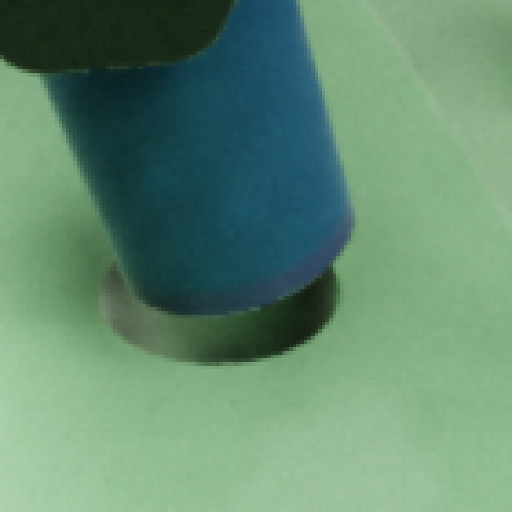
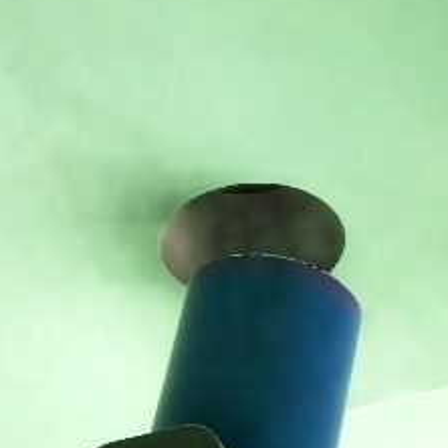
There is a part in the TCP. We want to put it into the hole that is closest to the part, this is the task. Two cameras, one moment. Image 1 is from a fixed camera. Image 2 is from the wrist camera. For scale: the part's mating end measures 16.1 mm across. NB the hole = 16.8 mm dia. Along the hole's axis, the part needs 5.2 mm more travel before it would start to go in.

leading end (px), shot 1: (239,242)
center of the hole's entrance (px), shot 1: (219,287)
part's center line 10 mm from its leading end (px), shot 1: (197,116)
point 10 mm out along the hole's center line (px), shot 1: (215,164)
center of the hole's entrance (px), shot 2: (252,245)
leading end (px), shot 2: (275,302)
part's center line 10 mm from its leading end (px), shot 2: (254,397)
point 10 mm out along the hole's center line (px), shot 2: (257,334)
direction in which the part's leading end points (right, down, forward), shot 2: [0.20, -0.85, 0.49]
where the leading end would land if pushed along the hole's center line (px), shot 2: (272,257)
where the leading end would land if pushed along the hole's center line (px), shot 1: (240,304)
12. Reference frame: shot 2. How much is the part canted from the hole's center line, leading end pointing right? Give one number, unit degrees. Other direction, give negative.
13.7
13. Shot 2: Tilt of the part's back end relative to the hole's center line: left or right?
left
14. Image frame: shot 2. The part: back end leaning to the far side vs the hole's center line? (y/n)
yes
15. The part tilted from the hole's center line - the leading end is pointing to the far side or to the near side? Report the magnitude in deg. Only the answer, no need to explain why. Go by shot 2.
near side, 4.5°
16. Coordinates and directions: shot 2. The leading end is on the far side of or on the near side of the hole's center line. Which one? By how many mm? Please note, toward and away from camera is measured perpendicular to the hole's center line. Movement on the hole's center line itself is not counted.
far side, 1.9 mm
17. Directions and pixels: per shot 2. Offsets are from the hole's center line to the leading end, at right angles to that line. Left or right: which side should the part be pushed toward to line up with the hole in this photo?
left
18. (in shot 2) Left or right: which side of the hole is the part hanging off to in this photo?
right
